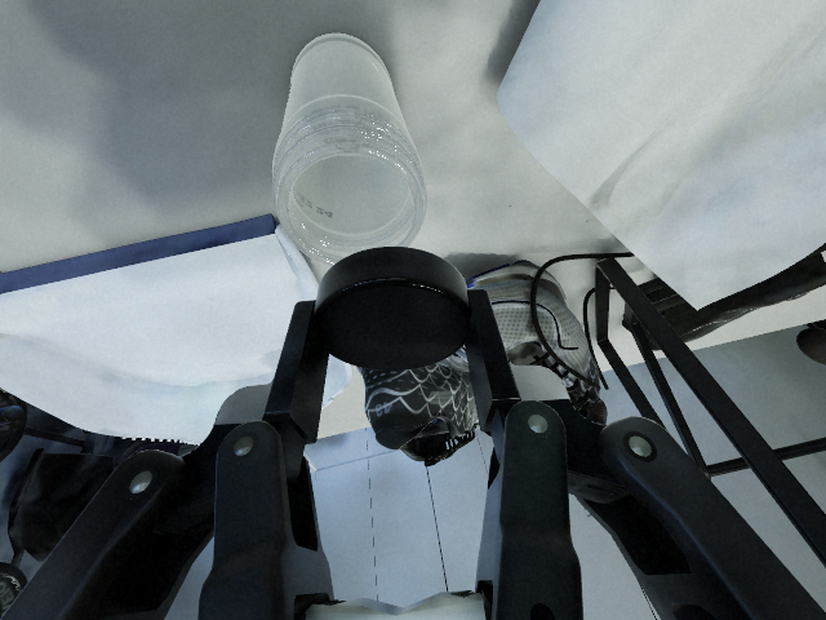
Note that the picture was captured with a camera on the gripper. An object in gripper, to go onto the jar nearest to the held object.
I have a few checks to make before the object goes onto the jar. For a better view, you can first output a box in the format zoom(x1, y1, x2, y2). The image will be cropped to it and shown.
zoom(210, 110, 510, 410)
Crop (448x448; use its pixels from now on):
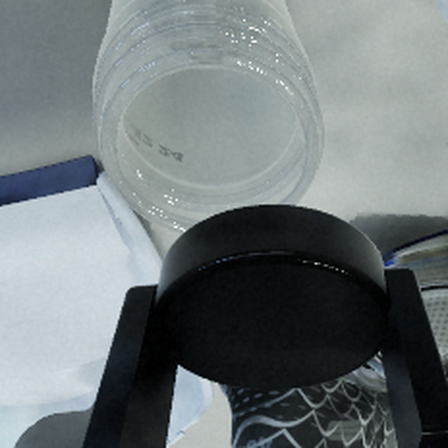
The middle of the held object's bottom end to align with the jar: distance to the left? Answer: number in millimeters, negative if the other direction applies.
8.8
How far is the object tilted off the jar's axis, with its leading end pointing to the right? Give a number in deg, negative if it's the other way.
7
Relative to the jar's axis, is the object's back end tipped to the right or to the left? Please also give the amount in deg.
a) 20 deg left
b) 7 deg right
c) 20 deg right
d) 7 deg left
d
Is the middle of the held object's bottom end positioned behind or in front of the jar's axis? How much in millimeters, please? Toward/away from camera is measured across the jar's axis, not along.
Behind, 25.4 mm
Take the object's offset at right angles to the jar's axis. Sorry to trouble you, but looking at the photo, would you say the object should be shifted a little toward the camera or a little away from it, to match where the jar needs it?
toward
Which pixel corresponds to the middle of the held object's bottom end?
(274, 289)
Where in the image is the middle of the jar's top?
(215, 162)
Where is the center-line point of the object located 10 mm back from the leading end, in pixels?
(274, 325)
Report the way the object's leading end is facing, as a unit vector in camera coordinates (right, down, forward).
[-0.05, -0.79, 0.62]
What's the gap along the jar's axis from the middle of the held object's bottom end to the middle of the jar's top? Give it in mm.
13.3 mm
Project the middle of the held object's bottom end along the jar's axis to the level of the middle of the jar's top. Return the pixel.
(267, 247)
